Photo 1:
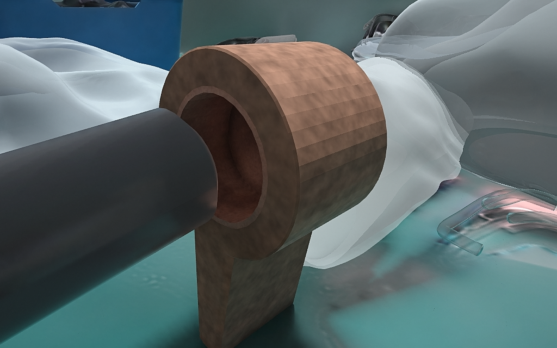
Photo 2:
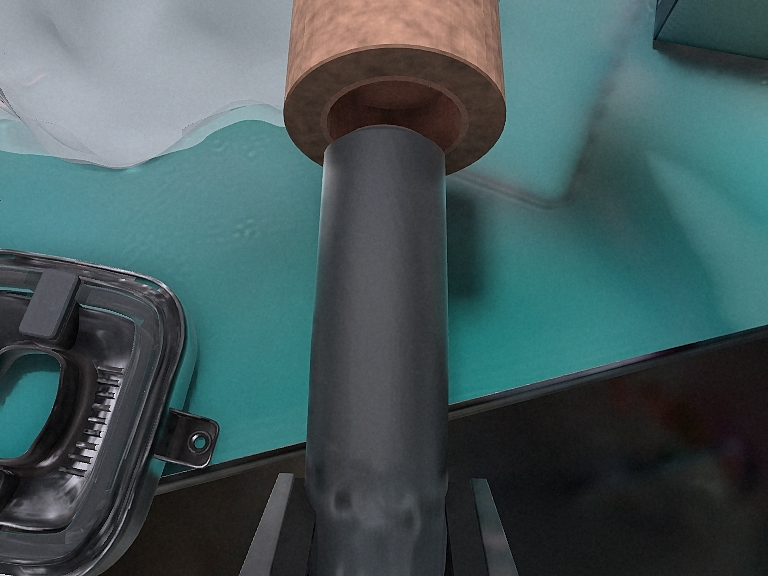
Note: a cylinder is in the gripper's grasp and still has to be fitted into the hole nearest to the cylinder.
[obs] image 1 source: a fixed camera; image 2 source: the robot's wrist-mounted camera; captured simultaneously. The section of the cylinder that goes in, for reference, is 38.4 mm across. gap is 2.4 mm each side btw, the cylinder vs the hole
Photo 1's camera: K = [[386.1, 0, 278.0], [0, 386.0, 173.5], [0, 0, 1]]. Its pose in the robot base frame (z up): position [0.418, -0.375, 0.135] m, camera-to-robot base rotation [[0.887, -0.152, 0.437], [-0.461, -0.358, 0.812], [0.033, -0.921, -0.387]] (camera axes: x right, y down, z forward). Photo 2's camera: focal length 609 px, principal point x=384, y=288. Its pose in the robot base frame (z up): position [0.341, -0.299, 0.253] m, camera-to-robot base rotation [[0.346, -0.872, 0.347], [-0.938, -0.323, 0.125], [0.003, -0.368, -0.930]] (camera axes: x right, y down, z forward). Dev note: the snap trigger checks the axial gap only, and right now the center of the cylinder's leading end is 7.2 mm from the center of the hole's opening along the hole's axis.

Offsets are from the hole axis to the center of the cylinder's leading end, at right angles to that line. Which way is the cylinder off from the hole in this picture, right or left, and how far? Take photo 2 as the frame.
Left, 2.9 mm
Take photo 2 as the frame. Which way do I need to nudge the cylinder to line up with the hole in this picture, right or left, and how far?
Right, 2.9 mm
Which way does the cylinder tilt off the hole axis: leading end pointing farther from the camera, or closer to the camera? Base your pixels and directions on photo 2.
closer
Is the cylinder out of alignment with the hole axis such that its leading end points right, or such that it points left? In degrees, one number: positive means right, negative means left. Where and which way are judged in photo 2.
1
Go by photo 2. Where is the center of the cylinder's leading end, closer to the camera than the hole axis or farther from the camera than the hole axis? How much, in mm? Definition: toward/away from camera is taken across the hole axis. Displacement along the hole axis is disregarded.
closer, 0.4 mm
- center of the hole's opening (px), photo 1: x=215, y=160
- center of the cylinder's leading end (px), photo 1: x=191, y=161
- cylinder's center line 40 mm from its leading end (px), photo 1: x=61, y=218
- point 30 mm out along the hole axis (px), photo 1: x=128, y=186
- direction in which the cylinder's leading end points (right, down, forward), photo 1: [0.69, -0.38, 0.62]
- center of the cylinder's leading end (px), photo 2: x=385, y=145
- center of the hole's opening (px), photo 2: x=394, y=126
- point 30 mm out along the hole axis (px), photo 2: x=393, y=209
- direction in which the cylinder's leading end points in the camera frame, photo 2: [0.03, -0.97, 0.24]
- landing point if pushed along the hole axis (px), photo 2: x=385, y=125
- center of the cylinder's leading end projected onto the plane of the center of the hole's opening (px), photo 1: x=210, y=156
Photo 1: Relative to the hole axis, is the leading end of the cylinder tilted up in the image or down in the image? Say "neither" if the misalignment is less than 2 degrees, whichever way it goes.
up
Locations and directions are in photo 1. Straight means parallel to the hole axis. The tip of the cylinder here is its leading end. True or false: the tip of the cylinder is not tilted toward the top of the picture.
False
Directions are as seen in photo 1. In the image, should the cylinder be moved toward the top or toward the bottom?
Bottom
